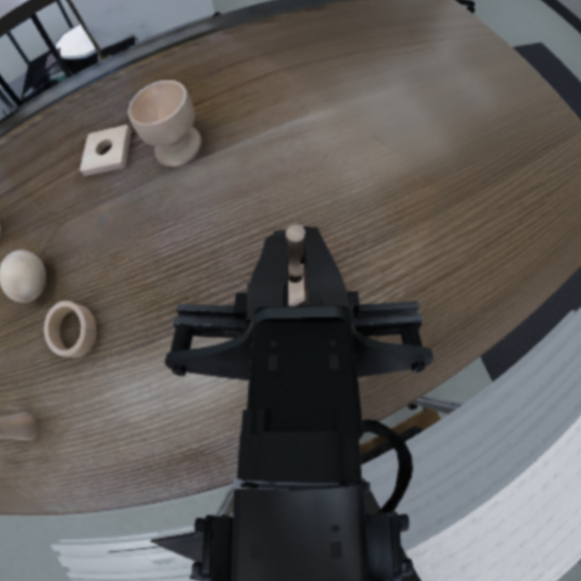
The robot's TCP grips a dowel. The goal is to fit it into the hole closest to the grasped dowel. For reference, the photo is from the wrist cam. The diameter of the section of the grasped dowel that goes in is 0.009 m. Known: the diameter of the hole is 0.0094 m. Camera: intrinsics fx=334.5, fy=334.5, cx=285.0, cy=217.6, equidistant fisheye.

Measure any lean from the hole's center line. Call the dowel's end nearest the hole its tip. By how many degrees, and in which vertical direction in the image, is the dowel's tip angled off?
3.4° down
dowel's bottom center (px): (295, 268)
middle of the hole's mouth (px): (295, 275)
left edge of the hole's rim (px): (287, 275)
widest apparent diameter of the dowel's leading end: 15 px
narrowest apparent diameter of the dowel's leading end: 14 px
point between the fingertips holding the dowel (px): (295, 247)
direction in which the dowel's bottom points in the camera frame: [0.04, 0.47, 0.88]
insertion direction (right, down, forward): [0.03, 0.42, 0.91]
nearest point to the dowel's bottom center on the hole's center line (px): (295, 268)
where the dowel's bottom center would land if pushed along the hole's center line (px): (295, 275)
